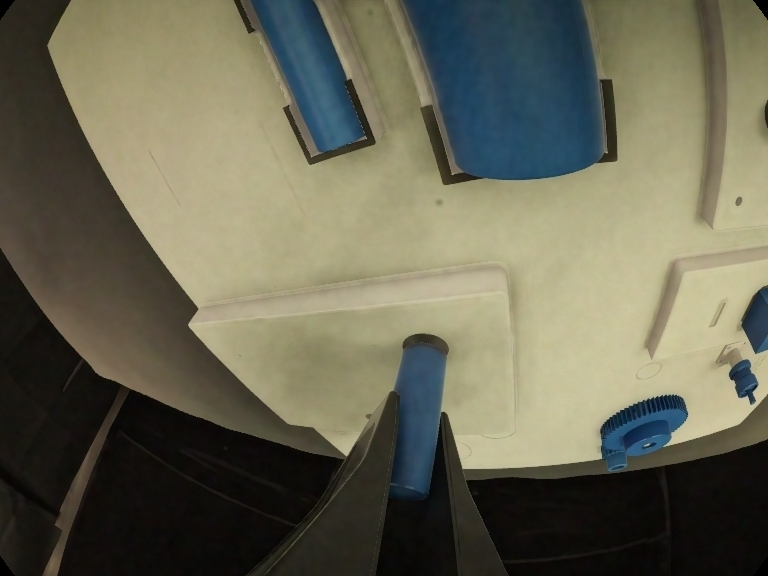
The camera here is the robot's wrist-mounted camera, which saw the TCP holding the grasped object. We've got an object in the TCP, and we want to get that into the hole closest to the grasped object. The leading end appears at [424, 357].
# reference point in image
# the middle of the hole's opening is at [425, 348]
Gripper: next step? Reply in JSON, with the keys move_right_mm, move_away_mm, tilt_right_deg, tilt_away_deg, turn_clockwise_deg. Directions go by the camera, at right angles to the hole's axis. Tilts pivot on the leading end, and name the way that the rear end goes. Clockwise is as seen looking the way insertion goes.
{"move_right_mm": 0.0, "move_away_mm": 0.4, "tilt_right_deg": 1, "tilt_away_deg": 3, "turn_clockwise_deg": 0}
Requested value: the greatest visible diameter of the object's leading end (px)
46 px
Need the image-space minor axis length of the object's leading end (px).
29 px
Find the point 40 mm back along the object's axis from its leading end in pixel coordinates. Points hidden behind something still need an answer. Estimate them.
[404, 463]
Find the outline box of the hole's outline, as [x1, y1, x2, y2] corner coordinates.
[402, 333, 448, 362]
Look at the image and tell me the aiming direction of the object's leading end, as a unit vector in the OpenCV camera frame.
[0.21, -0.62, 0.75]
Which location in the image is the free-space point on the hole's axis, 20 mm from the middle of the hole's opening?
[418, 396]
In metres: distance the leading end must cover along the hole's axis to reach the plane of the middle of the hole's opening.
0.0041 m
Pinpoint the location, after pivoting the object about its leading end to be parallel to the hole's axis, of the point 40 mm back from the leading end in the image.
[406, 466]
